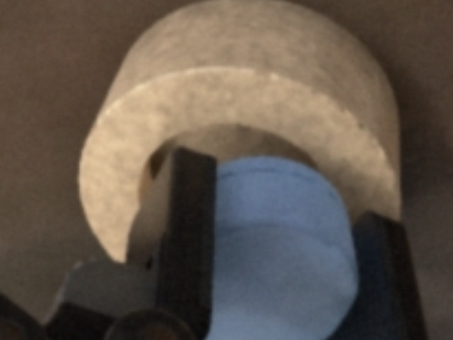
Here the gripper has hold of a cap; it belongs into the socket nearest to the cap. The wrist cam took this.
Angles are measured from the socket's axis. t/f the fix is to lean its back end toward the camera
false
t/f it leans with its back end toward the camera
true
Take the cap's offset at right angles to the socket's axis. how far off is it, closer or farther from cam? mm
closer, 2.6 mm
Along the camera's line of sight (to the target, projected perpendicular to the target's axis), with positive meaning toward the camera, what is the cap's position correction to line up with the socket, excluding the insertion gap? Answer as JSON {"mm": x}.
{"mm": -2.6}
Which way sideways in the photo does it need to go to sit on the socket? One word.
left
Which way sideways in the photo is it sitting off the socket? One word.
right
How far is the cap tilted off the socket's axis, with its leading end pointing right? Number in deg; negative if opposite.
-9
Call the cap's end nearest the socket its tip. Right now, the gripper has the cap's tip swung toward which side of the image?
Left
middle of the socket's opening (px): [235, 205]
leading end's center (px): [258, 227]
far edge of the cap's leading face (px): [246, 295]
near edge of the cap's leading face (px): [272, 154]
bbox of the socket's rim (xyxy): [137, 124, 335, 279]
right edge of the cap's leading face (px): [346, 236]
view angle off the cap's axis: 40°
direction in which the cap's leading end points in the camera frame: [-0.02, -0.43, 0.90]
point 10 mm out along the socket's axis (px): [227, 244]
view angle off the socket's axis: 42°
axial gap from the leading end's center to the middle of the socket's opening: 7.2 mm
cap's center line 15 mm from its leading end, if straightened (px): [247, 293]
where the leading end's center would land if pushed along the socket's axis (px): [263, 200]
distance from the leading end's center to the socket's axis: 5.5 mm
